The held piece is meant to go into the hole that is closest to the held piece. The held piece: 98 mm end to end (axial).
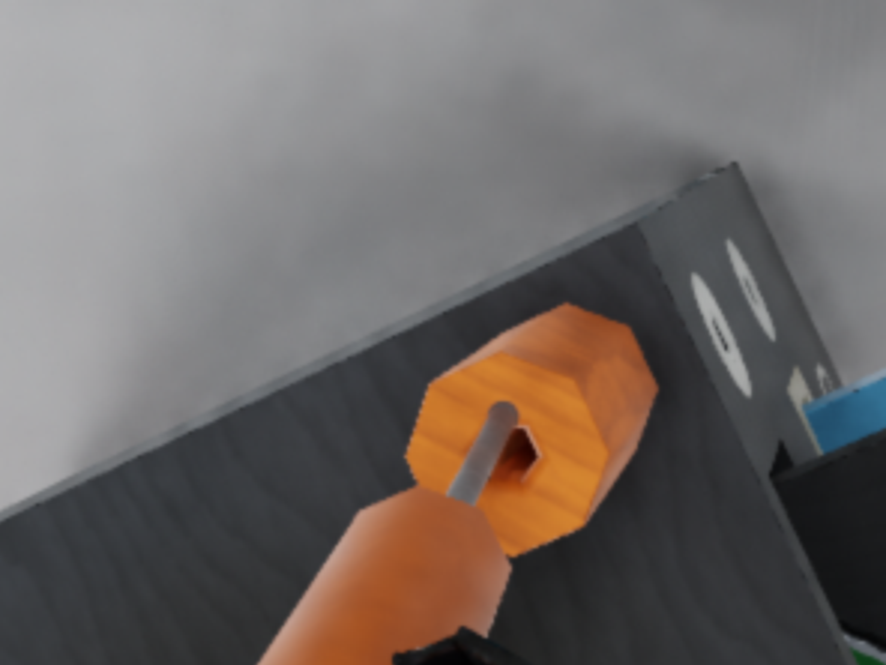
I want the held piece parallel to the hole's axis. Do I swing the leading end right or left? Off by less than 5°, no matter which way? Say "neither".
neither
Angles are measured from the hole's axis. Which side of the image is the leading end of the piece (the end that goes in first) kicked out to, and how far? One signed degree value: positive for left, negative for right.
3°
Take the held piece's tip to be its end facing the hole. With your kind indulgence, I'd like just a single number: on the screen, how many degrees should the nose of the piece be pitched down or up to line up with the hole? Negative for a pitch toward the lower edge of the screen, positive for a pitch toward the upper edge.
-6°
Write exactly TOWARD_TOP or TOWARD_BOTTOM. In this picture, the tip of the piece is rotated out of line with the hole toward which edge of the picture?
TOWARD_TOP
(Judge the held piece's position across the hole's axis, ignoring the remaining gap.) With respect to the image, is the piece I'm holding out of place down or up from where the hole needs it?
up
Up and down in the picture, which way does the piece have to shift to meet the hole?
Down
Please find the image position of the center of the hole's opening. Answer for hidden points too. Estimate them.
(505, 455)
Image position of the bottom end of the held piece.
(505, 412)
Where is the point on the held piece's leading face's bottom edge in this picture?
(505, 427)
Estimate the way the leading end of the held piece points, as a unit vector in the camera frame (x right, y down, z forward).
[0.15, -0.21, 0.97]
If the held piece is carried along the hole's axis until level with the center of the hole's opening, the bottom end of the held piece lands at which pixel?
(510, 408)
